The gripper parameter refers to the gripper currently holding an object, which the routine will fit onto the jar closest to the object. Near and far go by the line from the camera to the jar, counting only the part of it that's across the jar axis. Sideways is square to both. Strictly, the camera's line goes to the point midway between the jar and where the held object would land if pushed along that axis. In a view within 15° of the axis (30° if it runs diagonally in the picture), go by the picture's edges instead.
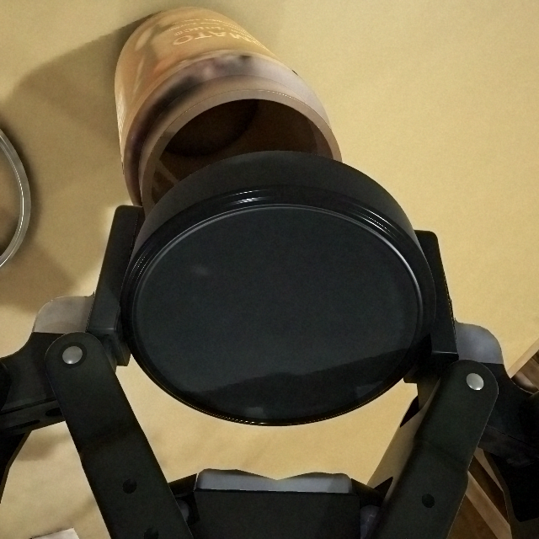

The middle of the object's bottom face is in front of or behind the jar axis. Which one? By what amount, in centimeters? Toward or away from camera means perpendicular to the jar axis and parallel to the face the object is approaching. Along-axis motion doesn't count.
0.4 cm behind

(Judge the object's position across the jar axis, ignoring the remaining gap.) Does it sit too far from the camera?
Yes.

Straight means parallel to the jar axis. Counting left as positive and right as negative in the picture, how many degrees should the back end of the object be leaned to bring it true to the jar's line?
-13.7°

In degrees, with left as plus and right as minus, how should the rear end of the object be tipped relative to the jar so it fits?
-13.7°

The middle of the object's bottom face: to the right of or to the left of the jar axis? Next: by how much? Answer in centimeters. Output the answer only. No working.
0.4 cm left

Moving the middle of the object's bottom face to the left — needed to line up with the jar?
No

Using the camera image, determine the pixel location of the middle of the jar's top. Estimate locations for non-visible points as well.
[247, 193]

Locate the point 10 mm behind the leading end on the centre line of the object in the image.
[277, 309]

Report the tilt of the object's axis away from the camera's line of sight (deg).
37.4

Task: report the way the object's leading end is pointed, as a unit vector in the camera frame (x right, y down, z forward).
[-0.01, -0.58, 0.81]

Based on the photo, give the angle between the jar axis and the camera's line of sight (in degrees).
29.5

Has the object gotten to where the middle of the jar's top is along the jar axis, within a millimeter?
No

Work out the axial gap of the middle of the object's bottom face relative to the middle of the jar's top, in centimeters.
4.2

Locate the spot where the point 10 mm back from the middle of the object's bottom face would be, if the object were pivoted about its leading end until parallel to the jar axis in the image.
[287, 307]

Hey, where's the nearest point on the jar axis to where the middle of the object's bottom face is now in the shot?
[285, 267]

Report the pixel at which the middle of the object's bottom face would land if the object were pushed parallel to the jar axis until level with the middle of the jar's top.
[240, 208]
